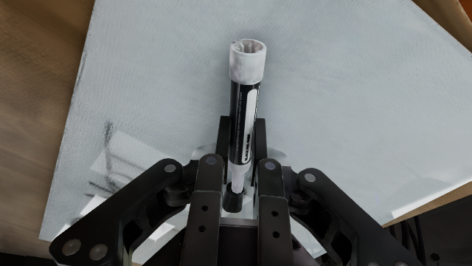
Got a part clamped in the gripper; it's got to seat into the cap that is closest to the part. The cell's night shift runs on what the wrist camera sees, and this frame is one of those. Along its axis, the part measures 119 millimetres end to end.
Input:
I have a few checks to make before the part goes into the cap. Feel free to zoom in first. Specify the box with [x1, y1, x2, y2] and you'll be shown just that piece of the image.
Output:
[200, 150, 300, 250]
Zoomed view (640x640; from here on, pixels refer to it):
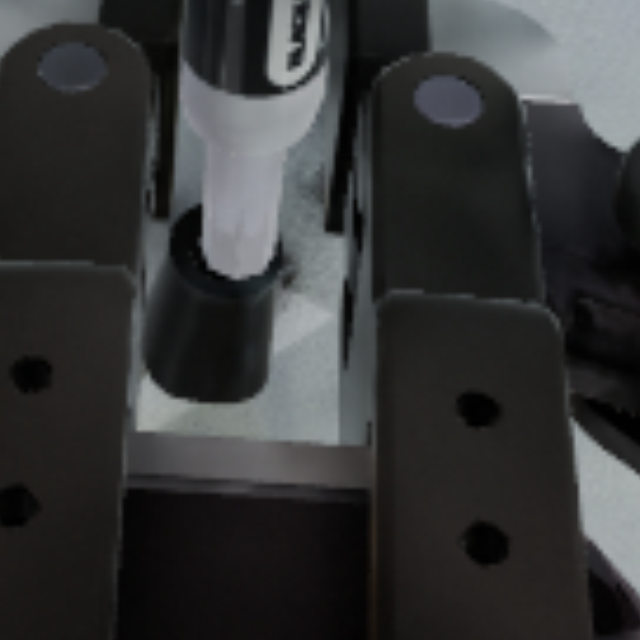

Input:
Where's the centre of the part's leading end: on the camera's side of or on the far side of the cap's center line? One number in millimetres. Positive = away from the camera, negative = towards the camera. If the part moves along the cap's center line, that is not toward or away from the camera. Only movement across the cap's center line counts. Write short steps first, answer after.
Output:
Leading end at (237, 248), cap at (226, 247)
Gap along the axis ≈ 10.0 mm
Pushed straight in, it lands at (226, 294)
Its miss has a component of 45.5 px towards the camera
Scale that way ≈ 6.47 px/mm
Offset = 45.5 / 6.47 = 7.0 mm
Answer: -7.0

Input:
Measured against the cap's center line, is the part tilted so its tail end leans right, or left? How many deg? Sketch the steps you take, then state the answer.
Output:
Leading end at (237, 248)
30 mm back along its center line: (250, 89)
If it were straight, that would be at (277, 92)
The difference has a component of 27.2 px left
At about 8.9 px/mm, that's 27.2 / 8.9 = 3.1 mm
Its tail end leans asin(3.1 / 30) = 6° that way, so its leading end points right
Answer: 6 deg left

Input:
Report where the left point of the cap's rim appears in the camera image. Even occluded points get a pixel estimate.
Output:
(189, 237)

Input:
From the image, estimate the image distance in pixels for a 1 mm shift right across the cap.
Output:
7.6

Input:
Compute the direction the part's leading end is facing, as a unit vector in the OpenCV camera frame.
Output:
[-0.04, 0.73, 0.68]

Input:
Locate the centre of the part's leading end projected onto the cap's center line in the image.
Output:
(238, 201)
